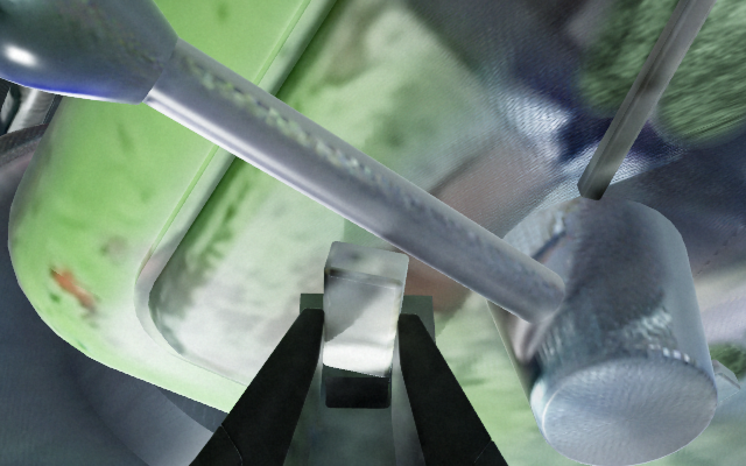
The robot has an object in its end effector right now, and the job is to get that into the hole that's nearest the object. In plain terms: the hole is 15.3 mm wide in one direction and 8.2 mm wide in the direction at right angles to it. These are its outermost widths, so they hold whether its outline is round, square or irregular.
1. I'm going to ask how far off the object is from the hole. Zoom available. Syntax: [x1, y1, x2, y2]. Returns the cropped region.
[130, 116, 480, 466]
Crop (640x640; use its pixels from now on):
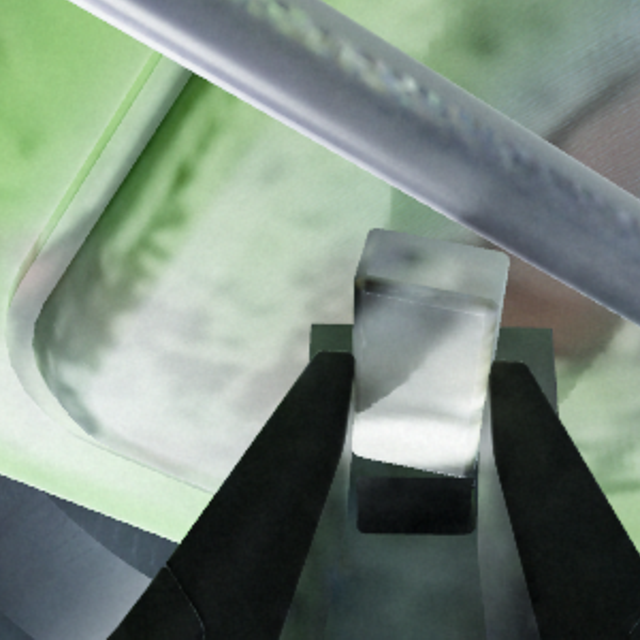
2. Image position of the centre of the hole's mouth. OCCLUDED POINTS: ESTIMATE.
[415, 505]
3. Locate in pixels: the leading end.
[417, 444]
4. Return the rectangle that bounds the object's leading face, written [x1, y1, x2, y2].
[349, 406, 483, 483]
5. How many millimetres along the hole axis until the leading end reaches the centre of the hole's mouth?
25 mm
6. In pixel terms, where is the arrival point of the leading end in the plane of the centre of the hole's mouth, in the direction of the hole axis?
[409, 548]
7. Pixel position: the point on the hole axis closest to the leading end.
[423, 398]
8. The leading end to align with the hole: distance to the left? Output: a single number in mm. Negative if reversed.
0
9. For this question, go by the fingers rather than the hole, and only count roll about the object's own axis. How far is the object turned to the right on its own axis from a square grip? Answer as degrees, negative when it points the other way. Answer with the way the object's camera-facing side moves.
-10
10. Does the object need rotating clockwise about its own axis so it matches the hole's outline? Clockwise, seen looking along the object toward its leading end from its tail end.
No
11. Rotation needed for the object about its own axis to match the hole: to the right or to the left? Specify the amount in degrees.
12° right
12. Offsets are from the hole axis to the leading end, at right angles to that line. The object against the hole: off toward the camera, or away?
toward the camera
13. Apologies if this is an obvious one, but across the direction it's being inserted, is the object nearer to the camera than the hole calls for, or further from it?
nearer
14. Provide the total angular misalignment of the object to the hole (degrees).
1
